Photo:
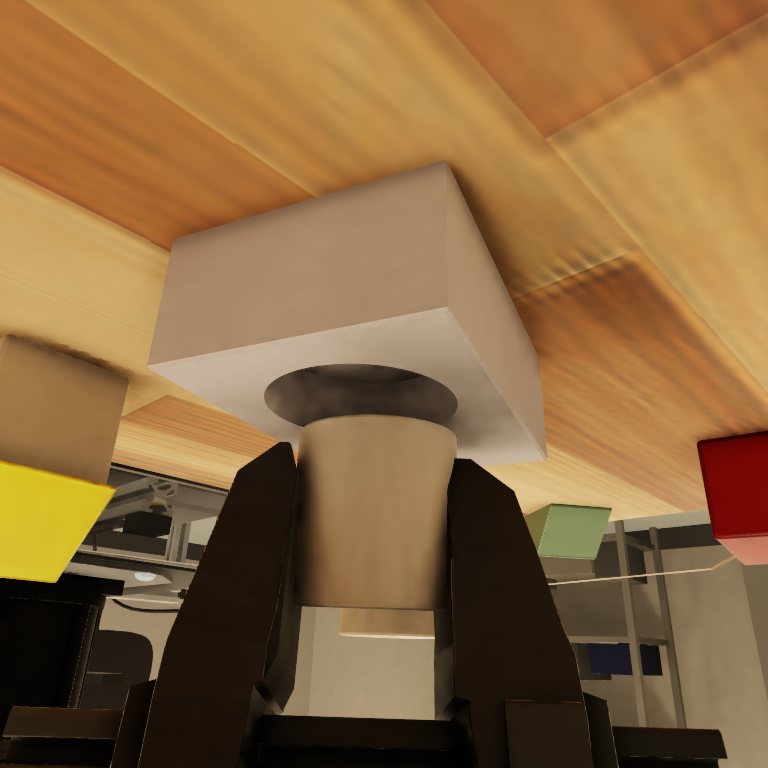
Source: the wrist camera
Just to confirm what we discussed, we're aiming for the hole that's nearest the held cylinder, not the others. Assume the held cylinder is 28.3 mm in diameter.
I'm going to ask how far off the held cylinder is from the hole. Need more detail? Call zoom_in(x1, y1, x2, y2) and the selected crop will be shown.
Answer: zoom_in(210, 280, 610, 680)
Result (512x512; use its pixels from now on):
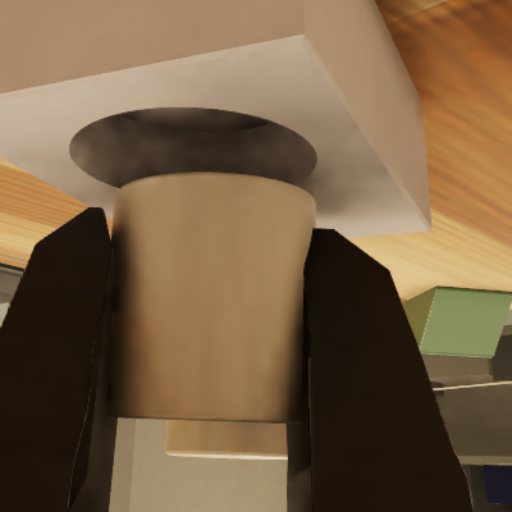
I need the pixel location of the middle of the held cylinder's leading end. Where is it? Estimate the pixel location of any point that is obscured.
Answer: (215, 200)
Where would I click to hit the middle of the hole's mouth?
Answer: (193, 160)
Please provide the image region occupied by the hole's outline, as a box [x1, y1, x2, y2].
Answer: [69, 107, 316, 200]
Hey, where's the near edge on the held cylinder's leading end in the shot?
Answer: (218, 170)
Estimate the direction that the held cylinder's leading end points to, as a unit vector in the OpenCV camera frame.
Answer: [0.03, -0.94, 0.34]
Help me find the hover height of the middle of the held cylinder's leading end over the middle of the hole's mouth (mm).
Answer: 2 mm
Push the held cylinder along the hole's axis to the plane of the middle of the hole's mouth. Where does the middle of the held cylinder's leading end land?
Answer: (215, 185)
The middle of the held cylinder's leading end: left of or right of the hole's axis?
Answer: right
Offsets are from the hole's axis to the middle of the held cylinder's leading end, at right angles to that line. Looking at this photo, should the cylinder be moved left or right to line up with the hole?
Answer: It should be moved left.
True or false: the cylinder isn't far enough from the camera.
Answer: False
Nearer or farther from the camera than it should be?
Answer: farther
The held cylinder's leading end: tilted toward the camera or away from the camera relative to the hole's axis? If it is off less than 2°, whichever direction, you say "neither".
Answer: toward
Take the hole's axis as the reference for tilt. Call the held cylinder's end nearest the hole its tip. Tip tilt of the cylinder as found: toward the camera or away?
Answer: As found, the tip is tilted 4.0° toward the camera.
